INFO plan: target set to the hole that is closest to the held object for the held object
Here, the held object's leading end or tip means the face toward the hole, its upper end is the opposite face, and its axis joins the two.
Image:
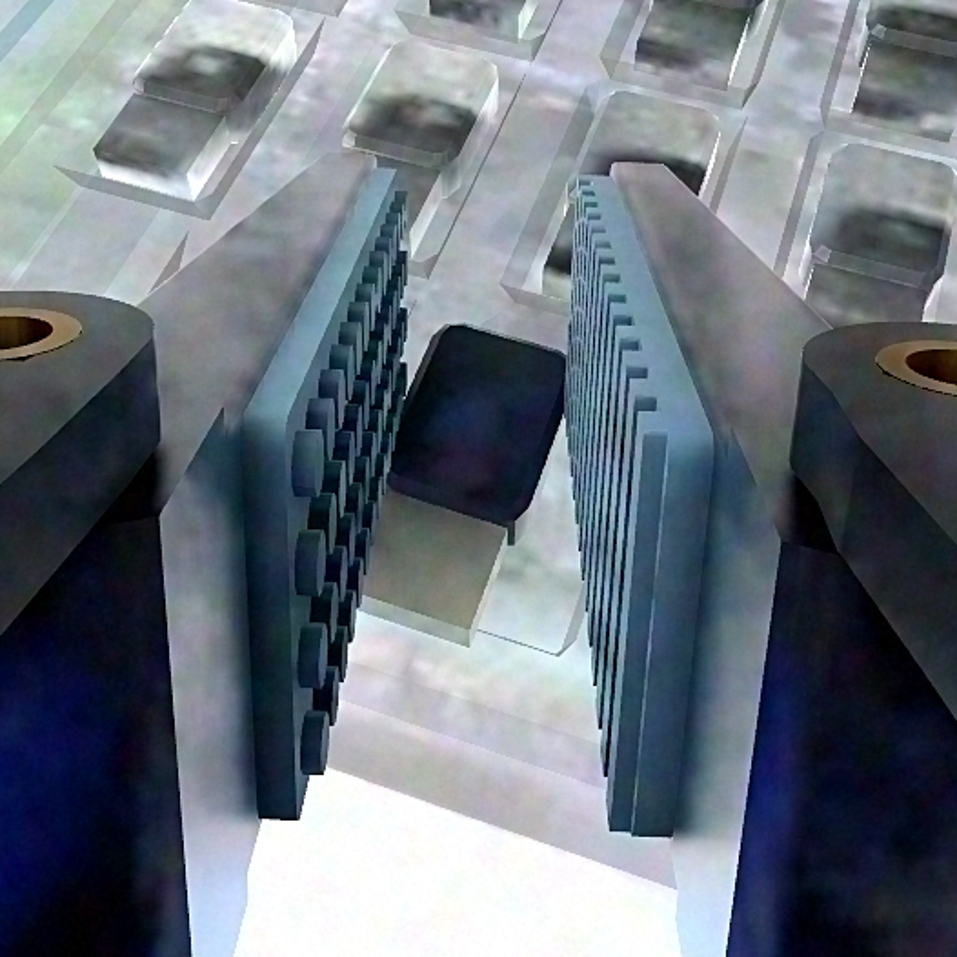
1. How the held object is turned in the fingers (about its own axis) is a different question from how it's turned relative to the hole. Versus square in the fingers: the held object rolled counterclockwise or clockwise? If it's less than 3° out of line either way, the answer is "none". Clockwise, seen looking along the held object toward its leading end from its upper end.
clockwise
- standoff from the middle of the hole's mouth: 1.2 mm
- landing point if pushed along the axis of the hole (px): [461, 500]

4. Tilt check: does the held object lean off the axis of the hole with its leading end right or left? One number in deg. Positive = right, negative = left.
0
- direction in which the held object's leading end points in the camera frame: [0.00, 0.49, 0.87]
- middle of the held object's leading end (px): [461, 493]

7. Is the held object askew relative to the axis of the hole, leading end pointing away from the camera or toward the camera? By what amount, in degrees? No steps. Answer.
away, 4°
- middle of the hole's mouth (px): [524, 468]

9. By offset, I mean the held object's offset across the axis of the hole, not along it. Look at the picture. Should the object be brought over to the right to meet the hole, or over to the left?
right

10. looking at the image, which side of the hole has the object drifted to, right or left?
left
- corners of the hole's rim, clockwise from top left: [487, 310], [668, 359], [570, 657], [363, 591]

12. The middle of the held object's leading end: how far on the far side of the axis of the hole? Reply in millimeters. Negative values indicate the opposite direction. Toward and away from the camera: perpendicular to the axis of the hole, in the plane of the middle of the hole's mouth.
-3.6

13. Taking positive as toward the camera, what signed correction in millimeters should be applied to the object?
-3.6 mm
